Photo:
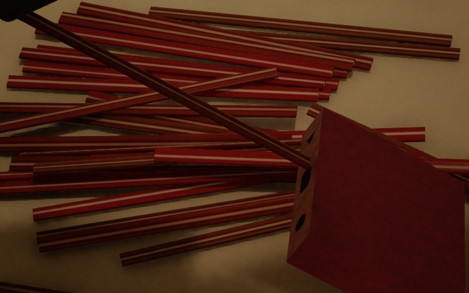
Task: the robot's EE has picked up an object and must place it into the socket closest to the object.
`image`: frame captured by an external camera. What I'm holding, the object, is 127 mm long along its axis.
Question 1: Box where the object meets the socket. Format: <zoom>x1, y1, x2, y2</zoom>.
<zoom>240, 120, 350, 230</zoom>
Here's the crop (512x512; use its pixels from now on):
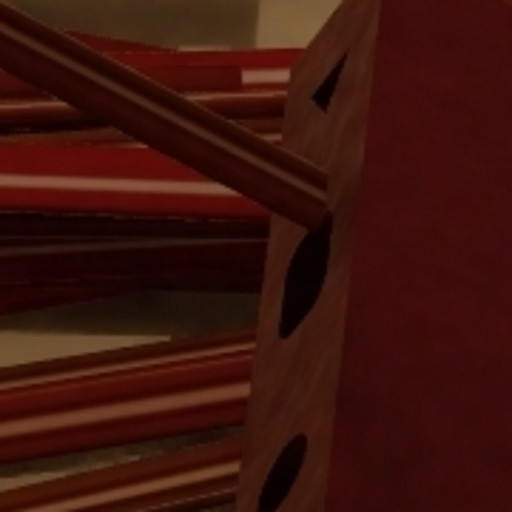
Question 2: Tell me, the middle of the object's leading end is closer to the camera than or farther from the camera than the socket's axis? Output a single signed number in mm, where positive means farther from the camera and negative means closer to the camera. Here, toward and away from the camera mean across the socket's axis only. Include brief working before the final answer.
Leading end at (320, 202), socket at (306, 274)
Gap along the axis ≈ 1.9 mm
Pushed straight in, it lands at (344, 215)
Its miss has a component of 6.6 px closer to the camera
Scale that way ≈ 3.96 px/mm
Offset = 6.6 / 3.96 = 1.7 mm
Answer: -1.7
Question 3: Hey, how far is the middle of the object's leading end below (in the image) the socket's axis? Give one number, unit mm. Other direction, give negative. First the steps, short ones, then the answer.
Leading end at (320, 202), socket at (306, 274)
Gap along the axis ≈ 1.9 mm
Pushed straight in, it lands at (344, 215)
Its miss has a component of 71.0 px up in the image
Scale that way ≈ 14.57 px/mm
Offset = 71.0 / 14.57 = 4.9 mm
Answer: -4.9
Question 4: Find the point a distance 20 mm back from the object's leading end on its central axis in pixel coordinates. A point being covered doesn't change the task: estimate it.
(69, 70)
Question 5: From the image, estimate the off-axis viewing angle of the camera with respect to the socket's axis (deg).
74 degrees
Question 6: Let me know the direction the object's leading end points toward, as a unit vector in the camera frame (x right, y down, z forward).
[0.86, 0.45, 0.23]
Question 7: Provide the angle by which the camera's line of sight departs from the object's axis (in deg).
74 degrees
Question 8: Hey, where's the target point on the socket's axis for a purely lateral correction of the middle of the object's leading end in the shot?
(281, 262)
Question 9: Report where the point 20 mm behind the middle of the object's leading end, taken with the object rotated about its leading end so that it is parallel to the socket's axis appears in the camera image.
(68, 70)
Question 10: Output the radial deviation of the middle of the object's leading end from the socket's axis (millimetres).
5.1 mm
